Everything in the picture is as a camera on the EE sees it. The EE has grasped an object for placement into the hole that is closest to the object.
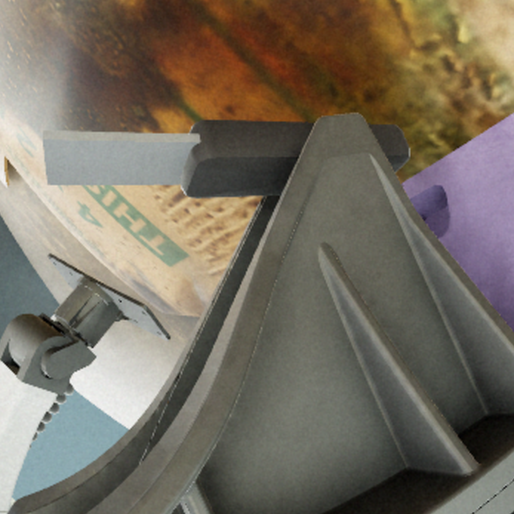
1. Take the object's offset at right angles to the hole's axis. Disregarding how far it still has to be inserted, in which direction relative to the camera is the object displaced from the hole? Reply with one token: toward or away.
away

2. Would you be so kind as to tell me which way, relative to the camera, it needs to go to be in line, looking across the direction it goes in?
Toward the camera

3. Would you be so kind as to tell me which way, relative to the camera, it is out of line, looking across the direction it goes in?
Away from the camera

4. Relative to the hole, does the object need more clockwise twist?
Yes.

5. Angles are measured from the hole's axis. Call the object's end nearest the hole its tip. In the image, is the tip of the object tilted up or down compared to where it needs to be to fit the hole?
up

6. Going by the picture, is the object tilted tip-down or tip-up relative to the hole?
tip-up

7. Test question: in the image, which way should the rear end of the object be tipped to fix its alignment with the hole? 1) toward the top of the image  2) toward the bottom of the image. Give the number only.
1

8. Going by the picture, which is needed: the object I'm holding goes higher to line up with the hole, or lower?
lower

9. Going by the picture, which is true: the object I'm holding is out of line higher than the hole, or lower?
higher

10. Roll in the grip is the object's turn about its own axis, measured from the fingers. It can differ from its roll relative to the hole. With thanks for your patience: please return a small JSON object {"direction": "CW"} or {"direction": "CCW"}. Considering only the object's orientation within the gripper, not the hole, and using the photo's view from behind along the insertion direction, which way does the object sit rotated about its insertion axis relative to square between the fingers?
{"direction": "CCW"}

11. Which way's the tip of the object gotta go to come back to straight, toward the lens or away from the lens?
Toward

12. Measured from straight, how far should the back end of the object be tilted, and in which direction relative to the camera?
2°, away from the camera

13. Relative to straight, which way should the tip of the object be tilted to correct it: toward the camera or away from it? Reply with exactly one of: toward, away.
toward
